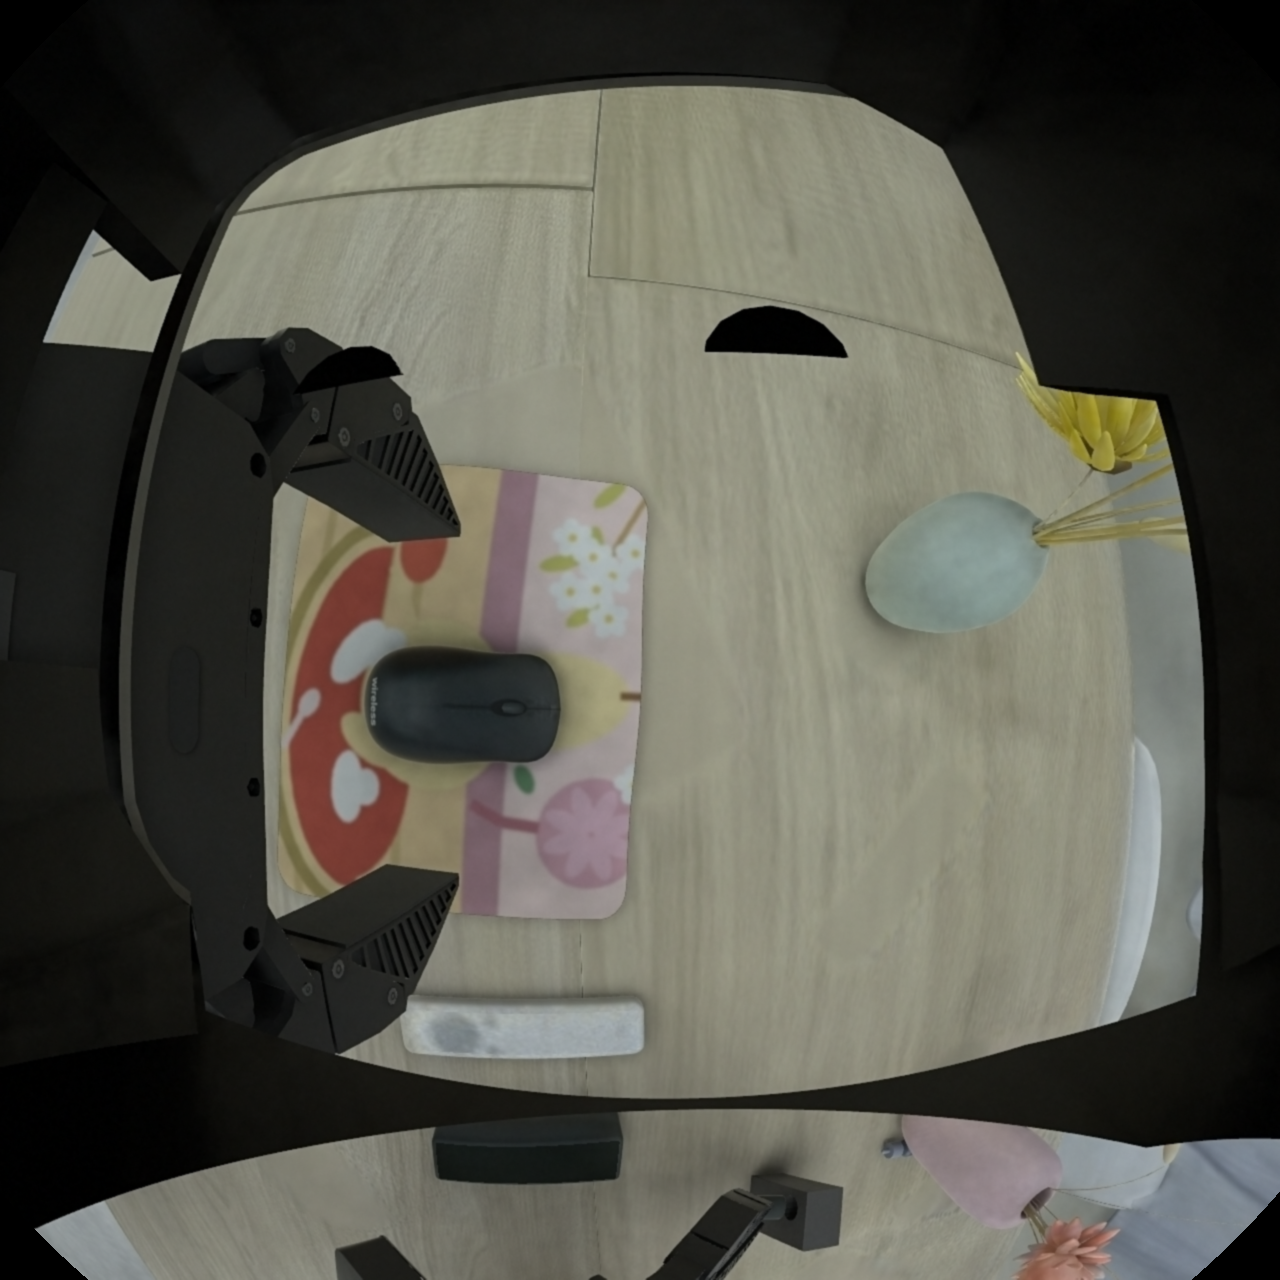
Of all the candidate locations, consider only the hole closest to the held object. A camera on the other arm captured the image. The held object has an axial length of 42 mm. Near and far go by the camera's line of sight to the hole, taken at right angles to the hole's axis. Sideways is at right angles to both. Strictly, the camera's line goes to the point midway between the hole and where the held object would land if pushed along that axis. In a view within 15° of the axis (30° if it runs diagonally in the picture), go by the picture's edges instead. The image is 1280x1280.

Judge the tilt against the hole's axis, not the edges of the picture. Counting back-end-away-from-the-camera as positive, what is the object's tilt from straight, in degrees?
9 degrees
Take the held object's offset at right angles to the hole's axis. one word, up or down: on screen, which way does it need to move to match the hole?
down
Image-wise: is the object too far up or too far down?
Too far up
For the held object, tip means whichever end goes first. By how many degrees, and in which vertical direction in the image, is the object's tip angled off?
9° down
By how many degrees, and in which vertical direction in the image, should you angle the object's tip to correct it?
9° up
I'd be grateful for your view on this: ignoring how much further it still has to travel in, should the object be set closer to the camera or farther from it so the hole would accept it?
farther
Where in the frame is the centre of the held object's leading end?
(782, 1207)
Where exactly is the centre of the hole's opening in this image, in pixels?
(790, 1207)
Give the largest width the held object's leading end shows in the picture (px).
24
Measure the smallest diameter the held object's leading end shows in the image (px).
9
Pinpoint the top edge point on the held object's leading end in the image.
(783, 1195)
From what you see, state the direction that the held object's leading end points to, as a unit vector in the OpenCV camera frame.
[0.98, 0.20, -0.09]
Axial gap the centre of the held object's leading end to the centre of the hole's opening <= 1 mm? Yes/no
no
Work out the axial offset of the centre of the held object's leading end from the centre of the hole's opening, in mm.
7.5
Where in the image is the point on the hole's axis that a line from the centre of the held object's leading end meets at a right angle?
(780, 1209)
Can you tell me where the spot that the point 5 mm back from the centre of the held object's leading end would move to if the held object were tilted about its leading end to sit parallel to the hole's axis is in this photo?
(775, 1207)
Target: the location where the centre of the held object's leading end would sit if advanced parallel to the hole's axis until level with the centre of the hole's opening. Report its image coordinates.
(792, 1206)
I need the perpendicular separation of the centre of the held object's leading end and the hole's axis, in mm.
2.7
